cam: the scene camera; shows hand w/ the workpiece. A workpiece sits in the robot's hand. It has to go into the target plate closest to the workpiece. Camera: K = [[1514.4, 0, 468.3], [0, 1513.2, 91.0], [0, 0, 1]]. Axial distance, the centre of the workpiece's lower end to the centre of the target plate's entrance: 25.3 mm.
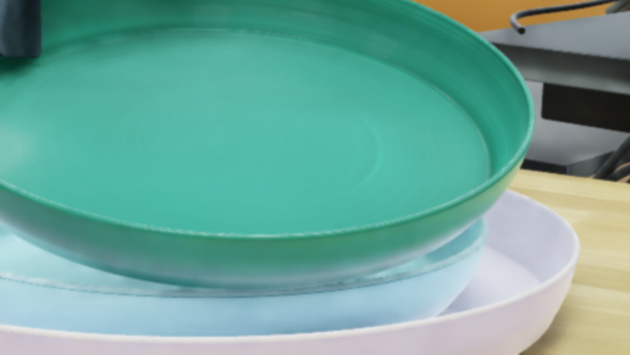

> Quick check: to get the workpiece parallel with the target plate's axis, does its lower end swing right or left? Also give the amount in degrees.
1° right
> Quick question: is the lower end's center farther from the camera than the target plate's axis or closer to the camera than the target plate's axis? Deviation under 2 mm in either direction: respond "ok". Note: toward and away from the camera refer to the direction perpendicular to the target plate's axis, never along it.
closer
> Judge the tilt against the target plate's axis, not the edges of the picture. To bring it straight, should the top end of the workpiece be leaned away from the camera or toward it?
Lean it 17 degrees away from the camera.
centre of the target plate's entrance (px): (203, 210)
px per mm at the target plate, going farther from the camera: 0.7
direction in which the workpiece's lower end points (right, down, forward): [-0.12, 0.89, 0.43]
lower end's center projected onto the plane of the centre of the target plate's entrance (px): (228, 223)
